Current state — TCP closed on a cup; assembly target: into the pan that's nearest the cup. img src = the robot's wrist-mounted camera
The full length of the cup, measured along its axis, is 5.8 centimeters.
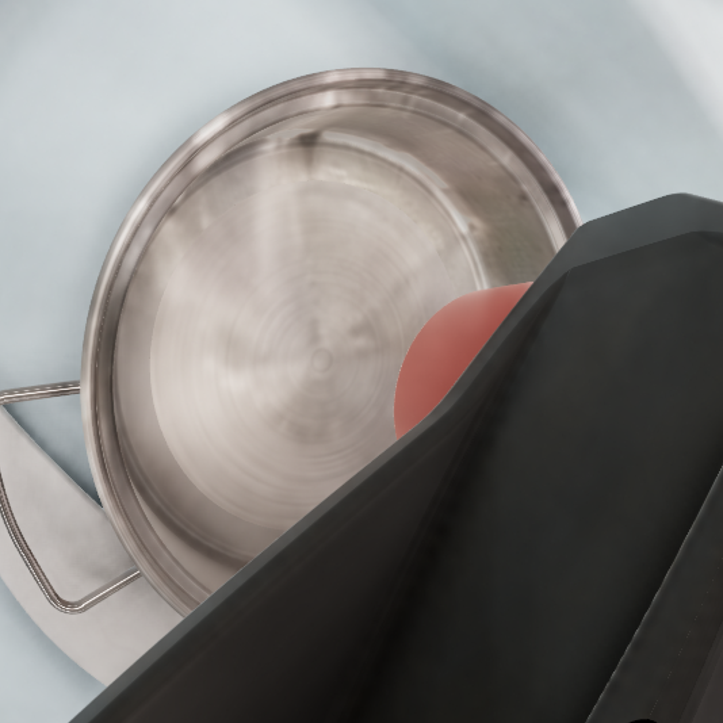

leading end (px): (490, 401)
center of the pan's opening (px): (399, 386)
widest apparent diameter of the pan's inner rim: 582 px
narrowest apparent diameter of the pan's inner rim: 494 px
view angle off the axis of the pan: 33.2°
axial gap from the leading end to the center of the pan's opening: 20.8 mm
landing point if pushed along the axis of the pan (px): (408, 380)
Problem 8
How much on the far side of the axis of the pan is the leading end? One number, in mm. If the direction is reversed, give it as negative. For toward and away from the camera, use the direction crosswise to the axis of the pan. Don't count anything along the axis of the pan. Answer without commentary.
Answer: 1.4
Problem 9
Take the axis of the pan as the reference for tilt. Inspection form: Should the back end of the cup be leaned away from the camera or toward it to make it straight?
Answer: The back end should be leaned 3.2° away from the camera.
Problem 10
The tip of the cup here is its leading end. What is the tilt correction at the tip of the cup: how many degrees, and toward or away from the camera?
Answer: 3.2° toward the camera
